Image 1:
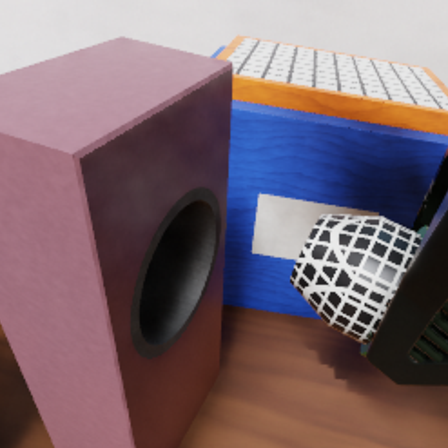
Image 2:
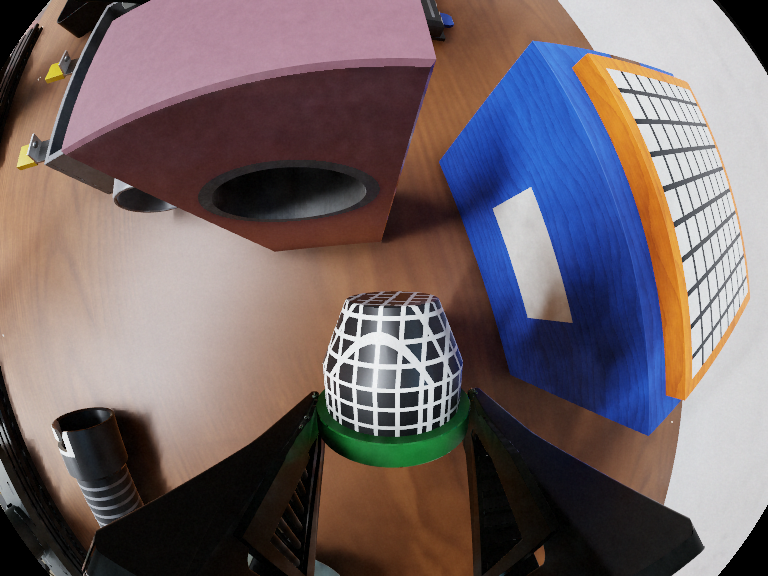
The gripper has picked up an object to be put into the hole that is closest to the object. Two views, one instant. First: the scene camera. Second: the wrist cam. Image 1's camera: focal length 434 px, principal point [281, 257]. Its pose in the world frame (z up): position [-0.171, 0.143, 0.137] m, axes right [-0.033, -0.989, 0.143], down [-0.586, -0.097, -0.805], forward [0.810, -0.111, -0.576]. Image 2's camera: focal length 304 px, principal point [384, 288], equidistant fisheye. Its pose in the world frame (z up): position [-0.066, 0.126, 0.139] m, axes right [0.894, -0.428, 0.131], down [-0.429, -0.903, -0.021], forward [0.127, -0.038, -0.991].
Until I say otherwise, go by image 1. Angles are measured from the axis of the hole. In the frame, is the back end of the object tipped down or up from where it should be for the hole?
down
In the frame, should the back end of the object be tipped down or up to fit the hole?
up
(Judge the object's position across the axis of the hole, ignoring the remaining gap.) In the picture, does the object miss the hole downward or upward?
It misses upward in the picture.
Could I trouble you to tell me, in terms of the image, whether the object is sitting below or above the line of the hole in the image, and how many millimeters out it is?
Above, 19.1 mm
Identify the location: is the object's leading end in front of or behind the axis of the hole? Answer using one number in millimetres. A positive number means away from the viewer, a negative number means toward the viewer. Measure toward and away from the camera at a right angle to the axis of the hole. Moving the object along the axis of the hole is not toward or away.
18.7
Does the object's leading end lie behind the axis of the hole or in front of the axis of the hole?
Behind
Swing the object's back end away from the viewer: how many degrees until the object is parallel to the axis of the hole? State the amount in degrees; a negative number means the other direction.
-3
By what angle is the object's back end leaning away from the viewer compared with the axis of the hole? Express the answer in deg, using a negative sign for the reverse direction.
3
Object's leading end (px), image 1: [306, 248]
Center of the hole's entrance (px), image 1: [182, 273]
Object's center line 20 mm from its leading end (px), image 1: [362, 275]
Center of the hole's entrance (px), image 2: [288, 199]
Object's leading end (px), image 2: [392, 297]
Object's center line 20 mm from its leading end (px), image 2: [392, 367]
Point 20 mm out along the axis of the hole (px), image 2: [291, 268]
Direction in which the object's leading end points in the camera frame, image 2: [-0.01, -0.99, -0.13]
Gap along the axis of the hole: 30.3 mm
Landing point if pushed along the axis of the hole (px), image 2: [382, 188]
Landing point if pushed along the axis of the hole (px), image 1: [221, 221]
